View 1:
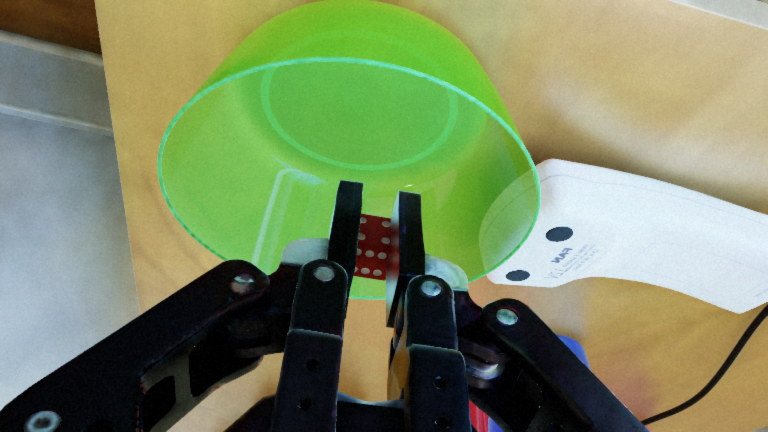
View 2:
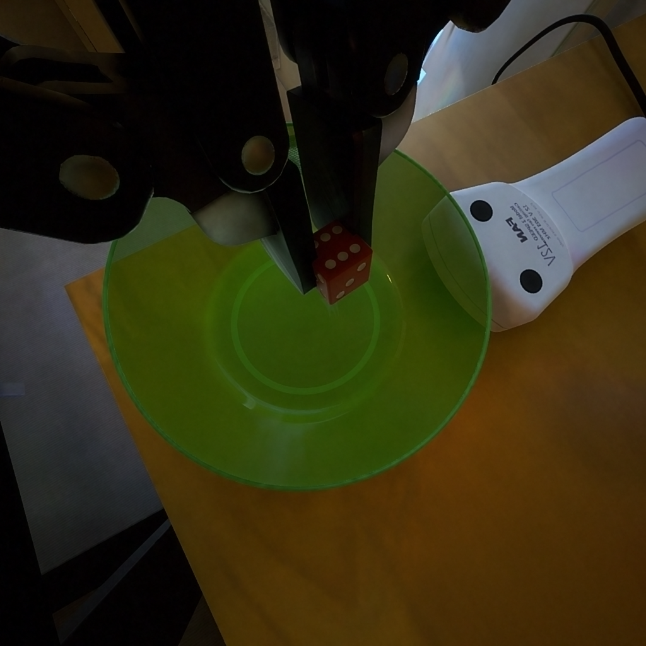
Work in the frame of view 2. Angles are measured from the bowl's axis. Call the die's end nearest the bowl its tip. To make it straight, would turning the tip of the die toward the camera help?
No

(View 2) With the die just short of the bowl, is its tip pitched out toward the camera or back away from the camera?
Out toward the camera

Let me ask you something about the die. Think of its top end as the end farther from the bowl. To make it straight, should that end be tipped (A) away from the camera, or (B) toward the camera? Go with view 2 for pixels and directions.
B

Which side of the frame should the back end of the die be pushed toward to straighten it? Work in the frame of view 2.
Right

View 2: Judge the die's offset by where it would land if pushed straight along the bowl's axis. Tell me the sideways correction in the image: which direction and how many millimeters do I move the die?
Left, 9.5 mm

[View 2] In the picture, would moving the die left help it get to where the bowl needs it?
Yes
